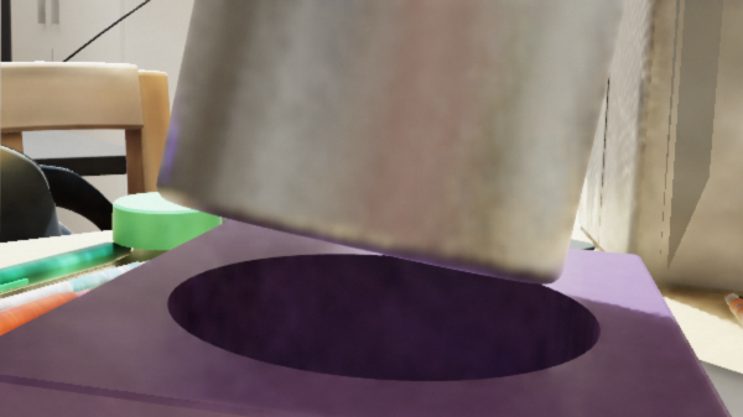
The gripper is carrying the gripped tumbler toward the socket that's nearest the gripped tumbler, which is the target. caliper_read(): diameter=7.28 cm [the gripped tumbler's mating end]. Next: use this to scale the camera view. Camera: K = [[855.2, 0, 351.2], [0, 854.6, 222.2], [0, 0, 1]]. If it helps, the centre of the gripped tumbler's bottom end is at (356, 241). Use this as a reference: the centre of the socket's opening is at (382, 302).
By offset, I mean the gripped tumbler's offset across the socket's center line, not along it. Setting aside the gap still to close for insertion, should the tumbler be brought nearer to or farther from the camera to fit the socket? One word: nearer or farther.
nearer
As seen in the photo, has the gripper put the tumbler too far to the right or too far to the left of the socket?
It has put it too far to the left.
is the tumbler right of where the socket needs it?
no
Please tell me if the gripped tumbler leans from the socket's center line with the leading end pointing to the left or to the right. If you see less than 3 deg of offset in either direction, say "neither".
Left
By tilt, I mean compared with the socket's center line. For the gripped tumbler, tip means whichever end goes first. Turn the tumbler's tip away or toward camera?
away
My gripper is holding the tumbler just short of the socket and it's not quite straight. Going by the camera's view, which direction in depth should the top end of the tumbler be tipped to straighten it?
Toward the camera
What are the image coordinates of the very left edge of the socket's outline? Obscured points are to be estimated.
(173, 289)
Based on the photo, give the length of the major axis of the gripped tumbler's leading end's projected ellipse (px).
409 px
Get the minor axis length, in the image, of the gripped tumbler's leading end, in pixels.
14 px
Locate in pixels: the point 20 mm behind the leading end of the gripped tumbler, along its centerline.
(380, 131)
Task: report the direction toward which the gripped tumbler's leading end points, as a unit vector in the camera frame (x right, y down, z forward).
[-0.21, 0.98, 0.01]
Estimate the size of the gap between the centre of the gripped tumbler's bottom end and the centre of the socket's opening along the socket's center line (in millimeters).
11 mm
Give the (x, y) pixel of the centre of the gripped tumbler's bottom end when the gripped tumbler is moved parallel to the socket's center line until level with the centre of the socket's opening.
(353, 298)
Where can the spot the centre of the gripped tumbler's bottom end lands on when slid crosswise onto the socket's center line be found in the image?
(386, 245)
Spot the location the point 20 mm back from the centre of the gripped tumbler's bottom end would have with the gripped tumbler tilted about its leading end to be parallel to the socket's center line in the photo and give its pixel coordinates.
(362, 129)
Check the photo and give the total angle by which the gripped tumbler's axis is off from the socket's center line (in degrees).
14 deg
